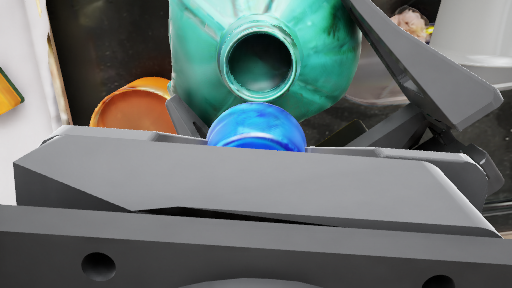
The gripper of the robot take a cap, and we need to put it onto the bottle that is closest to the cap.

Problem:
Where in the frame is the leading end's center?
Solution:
(256, 145)
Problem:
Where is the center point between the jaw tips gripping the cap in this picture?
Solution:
(254, 161)
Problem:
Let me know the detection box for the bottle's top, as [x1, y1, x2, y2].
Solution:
[223, 28, 297, 103]
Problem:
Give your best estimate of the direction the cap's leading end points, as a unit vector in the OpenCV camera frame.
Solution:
[0.01, -0.52, 0.86]
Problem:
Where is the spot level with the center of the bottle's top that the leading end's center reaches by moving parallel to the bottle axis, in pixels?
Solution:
(255, 130)
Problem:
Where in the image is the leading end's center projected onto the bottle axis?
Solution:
(261, 76)
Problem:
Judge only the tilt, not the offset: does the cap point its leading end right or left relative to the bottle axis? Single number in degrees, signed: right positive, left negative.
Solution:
1
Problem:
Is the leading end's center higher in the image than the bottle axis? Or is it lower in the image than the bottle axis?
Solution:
Lower
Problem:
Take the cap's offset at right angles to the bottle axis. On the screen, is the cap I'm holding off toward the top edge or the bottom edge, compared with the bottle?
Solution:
bottom
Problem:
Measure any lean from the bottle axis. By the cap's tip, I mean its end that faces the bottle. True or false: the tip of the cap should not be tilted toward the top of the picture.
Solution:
True
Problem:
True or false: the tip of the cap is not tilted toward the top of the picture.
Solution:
False
